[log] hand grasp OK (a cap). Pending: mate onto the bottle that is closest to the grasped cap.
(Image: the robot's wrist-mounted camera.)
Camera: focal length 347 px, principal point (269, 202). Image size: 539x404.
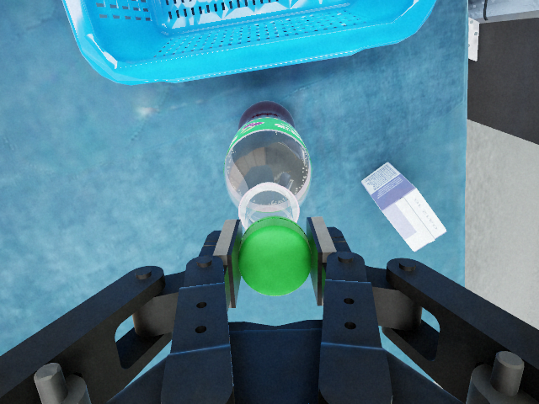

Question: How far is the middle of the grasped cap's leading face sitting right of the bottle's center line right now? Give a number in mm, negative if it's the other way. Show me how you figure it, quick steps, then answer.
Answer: Leading end at (274, 249), bottle at (269, 226)
Gap along the axis ≈ 21.4 mm
Pushed straight on, it lands at (273, 226)
Its miss has a component of 4.2 px right
Scale that way ≈ 2.01 px/mm
Offset = 4.2 / 2.01 = 2.1 mm
=> 2.1
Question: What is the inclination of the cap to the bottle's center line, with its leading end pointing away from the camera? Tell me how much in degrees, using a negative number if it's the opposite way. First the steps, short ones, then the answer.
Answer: Leading end at (274, 249)
10 mm back along its center line: (274, 257)
If it were straight, that would be at (275, 262)
The difference has a component of 4.7 px toward the camera
At about 2.03 px/mm, that's 4.7 / 2.03 = 2.3 mm
Its back end leans asin(2.3 / 10) = 13° that way, so its leading end points away from the camera
=> 13
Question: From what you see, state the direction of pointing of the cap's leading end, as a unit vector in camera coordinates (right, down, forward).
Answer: [0.00, -0.19, 0.98]
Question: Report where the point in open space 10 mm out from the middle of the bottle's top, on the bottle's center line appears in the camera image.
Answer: (269, 236)
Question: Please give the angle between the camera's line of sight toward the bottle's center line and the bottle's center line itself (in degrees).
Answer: 28 degrees
